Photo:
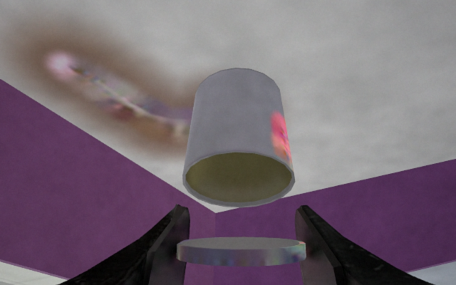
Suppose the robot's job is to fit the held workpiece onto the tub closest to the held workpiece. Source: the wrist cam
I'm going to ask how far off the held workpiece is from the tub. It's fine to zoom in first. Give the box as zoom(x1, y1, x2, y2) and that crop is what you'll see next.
zoom(130, 65, 350, 285)
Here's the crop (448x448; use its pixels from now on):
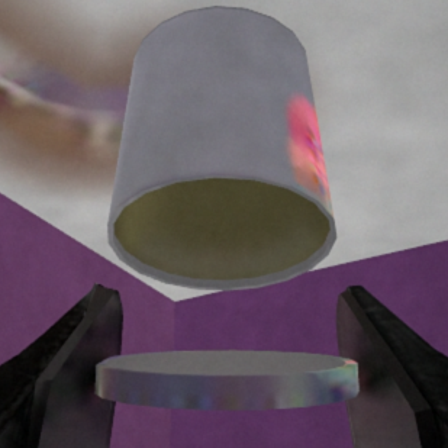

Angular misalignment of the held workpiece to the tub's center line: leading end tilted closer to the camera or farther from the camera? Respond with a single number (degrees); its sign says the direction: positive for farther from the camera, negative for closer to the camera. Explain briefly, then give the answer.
If it were straight, the held workpiece would be seen about 70° from end-on
It's seen about 95° from end-on
Its tail end leans 95 - 70 = 25° farther from the camera, so its leading end points closer to the camera
Final answer: -25

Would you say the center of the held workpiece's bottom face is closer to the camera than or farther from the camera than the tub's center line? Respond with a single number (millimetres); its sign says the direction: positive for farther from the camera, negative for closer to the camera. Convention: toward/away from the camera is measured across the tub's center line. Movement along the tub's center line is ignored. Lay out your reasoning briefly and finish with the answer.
Leading end at (225, 361), tub at (221, 240)
Gap along the axis ≈ 20.6 mm
Pushed straight on, it lands at (224, 261)
Its miss has a component of 21.0 px farther from the camera
Scale that way ≈ 2.46 px/mm
Offset = 21.0 / 2.46 = 8.5 mm
Final answer: 8.5

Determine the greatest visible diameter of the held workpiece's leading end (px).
261 px

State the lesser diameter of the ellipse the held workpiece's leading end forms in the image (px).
26 px

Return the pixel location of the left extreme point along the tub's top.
(147, 240)

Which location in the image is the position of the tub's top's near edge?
(220, 200)

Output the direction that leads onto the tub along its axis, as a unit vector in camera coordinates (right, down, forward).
[0.01, -0.81, 0.59]

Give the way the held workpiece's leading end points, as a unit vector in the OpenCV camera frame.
[0.00, -0.98, 0.19]
